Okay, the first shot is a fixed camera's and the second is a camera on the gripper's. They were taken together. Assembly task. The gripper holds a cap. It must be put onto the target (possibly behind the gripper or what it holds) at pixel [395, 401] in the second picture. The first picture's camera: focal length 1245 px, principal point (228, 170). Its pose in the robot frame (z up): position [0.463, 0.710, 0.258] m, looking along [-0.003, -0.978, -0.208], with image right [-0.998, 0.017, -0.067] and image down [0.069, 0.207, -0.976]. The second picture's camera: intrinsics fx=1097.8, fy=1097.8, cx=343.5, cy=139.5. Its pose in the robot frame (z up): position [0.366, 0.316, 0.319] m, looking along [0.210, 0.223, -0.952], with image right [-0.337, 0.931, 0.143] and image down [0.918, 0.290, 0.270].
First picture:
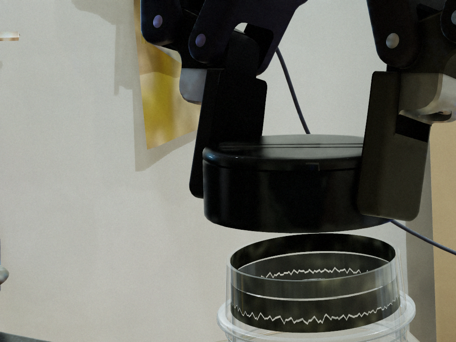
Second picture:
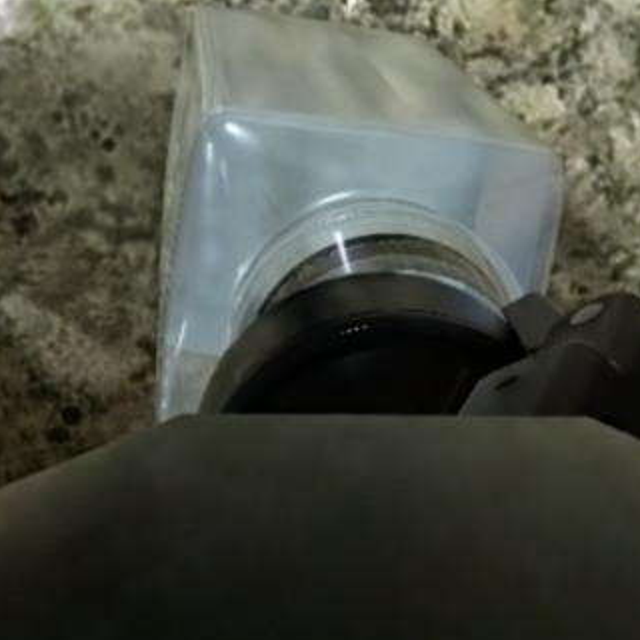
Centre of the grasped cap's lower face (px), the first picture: (301, 213)
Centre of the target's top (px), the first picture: (312, 255)
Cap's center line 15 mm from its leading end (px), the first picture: (300, 161)
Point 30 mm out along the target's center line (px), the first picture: (306, 149)
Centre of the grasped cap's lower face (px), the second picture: (373, 440)
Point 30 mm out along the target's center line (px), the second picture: (437, 510)
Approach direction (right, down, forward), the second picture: [-0.14, -0.27, 0.95]
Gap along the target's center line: 11 mm
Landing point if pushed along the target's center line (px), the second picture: (362, 405)
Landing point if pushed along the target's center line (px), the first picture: (303, 250)
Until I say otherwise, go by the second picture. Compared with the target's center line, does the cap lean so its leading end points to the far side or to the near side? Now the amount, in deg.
Far side, 4°
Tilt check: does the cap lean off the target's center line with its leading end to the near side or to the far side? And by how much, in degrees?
Far side, 4°
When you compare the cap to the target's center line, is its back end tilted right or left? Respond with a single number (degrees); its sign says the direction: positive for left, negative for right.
1
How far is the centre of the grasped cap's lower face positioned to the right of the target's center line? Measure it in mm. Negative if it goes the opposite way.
-5
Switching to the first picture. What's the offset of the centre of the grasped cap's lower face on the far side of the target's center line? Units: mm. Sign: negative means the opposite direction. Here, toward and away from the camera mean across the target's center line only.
5
